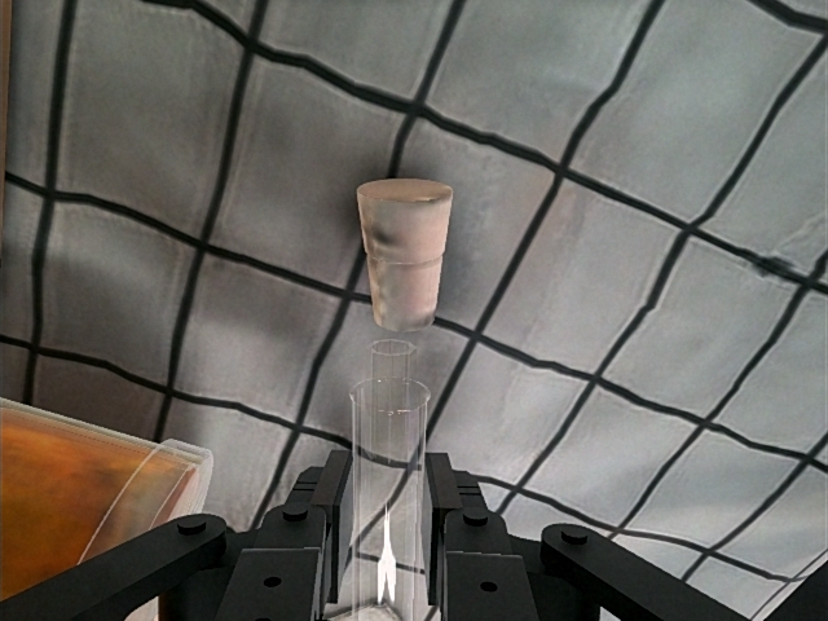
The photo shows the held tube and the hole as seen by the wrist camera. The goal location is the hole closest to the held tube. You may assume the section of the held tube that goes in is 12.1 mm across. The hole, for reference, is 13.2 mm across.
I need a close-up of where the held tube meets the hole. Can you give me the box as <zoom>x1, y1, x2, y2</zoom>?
<zoom>260, 280, 510, 530</zoom>
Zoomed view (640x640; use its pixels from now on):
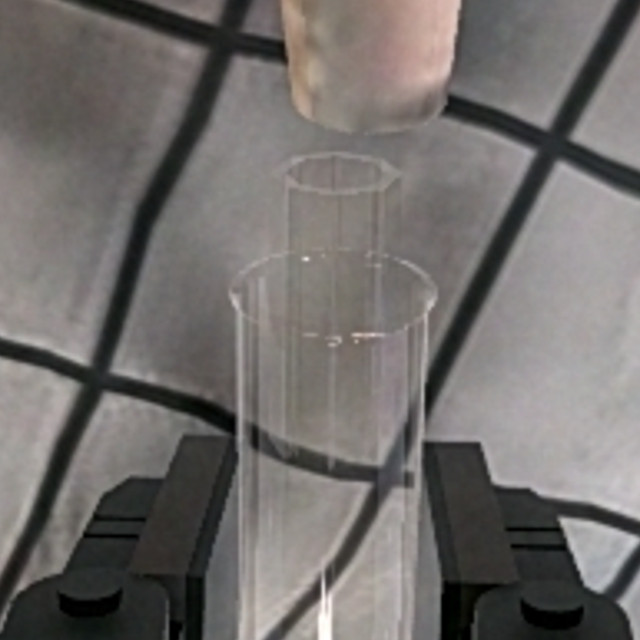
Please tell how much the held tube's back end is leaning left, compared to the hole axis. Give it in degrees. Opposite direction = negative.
2
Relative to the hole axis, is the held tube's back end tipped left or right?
Left
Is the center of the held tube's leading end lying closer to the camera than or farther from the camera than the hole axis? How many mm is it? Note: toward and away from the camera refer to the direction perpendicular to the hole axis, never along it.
Farther, 0.2 mm
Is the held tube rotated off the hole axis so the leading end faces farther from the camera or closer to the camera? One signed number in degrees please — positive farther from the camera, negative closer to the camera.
10
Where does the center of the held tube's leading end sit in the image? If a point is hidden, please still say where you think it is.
(336, 172)
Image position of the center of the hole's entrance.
(370, 99)
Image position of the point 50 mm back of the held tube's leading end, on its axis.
(327, 606)
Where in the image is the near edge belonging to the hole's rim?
(370, 132)
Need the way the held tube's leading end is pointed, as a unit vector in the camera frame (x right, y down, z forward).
[0.03, -0.96, -0.27]
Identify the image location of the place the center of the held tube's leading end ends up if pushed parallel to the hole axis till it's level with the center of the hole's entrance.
(335, 98)
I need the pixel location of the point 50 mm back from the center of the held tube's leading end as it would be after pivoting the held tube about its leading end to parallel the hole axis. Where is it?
(340, 552)
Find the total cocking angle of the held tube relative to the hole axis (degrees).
10 degrees
